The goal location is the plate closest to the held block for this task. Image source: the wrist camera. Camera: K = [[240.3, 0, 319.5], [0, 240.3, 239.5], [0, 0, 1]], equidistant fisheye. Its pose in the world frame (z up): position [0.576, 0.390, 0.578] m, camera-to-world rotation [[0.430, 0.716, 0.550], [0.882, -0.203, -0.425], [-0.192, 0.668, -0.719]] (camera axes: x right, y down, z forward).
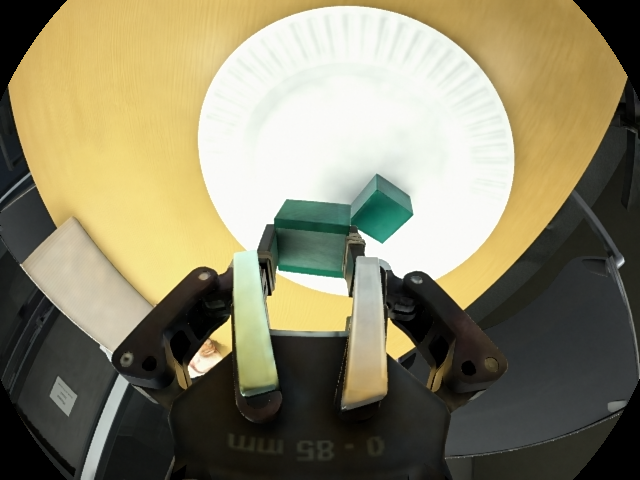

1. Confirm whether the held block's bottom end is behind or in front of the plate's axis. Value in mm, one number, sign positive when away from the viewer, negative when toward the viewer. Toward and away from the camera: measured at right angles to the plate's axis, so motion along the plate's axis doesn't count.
+20.6
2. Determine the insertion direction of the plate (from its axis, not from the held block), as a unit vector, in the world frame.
[0.00, 0.00, -1.00]
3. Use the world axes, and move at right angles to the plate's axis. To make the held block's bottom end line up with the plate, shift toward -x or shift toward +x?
-x
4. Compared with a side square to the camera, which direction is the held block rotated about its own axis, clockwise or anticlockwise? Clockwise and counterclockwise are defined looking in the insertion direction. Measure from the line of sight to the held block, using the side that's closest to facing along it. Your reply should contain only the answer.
Anticlockwise
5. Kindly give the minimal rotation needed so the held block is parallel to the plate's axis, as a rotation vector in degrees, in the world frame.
[7, 7, 0]
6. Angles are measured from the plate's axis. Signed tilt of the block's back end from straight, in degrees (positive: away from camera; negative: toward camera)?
-9°
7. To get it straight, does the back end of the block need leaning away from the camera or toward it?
Away from the camera
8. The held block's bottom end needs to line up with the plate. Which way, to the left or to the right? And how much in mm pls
9.4 mm right
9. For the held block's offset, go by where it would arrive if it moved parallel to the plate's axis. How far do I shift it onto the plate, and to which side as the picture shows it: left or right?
9.4 mm to the right
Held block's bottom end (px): [317, 226]
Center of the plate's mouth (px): [344, 185]
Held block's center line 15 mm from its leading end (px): [314, 239]
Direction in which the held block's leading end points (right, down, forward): [0.14, -0.55, 0.82]
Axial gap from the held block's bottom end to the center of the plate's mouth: 24.4 mm
